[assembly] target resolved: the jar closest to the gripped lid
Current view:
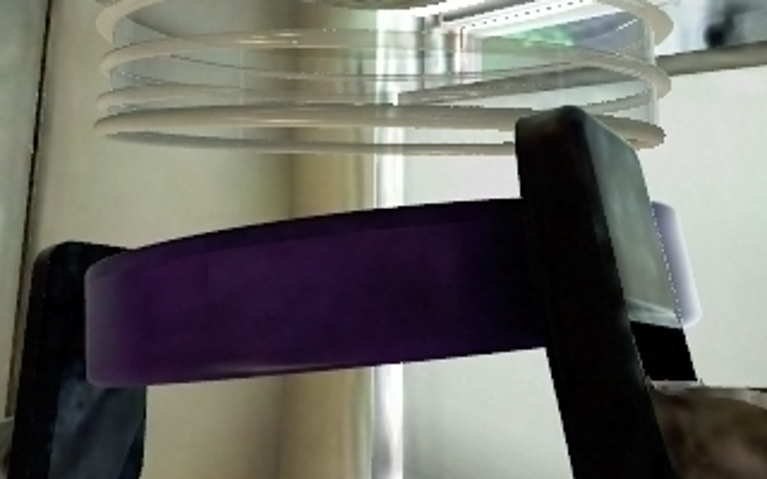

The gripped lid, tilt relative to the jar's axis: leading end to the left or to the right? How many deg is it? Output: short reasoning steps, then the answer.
Leading end at (380, 251)
10 mm back along its center line: (387, 313)
If it were straight, that would be at (380, 313)
The difference has a component of 7.4 px to the right
At about 6.01 px/mm, that's 7.4 / 6.01 = 1.2 mm
Its rear end leans asin(1.2 / 10) = 7° that way, so its leading end points to the left
=> 7° left

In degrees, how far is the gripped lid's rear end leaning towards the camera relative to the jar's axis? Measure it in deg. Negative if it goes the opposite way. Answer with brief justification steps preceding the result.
If it were straight, the gripped lid would be seen about 95° from end-on
It's seen about 84° from end-on
Its rear end leans 95 - 84 = 11° nearer to the camera, so its leading end points further from the camera
=> 11
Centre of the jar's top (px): (372, 145)
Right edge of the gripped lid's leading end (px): (662, 221)
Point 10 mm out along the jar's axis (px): (372, 207)
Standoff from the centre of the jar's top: 17.6 mm
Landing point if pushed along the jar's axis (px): (380, 147)
